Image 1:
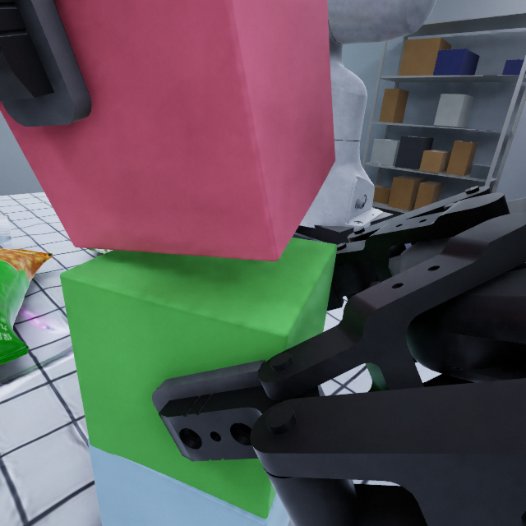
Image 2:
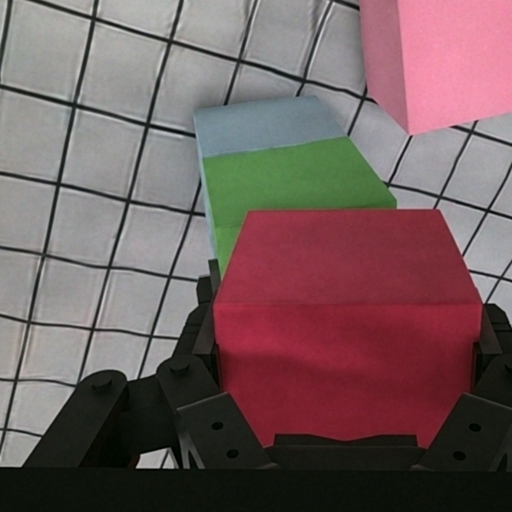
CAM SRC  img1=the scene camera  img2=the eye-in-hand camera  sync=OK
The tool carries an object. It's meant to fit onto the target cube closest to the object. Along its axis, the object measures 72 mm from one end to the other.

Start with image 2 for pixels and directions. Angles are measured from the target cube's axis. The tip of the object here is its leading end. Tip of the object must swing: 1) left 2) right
1
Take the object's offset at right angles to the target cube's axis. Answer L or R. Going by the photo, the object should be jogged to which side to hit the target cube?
L
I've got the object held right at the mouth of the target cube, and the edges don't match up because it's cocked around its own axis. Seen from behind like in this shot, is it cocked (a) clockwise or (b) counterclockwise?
a
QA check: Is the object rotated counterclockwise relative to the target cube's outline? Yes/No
No
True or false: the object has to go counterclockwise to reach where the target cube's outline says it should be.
True.
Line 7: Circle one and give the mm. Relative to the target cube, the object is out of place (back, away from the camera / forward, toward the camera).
Forward, toward the camera, 3.4 mm
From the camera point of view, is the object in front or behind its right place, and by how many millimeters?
In front, 3.4 mm
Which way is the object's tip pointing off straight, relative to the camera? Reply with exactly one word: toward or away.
away
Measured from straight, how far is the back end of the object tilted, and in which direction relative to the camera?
14°, toward the camera
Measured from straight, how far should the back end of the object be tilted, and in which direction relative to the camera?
14°, away from the camera
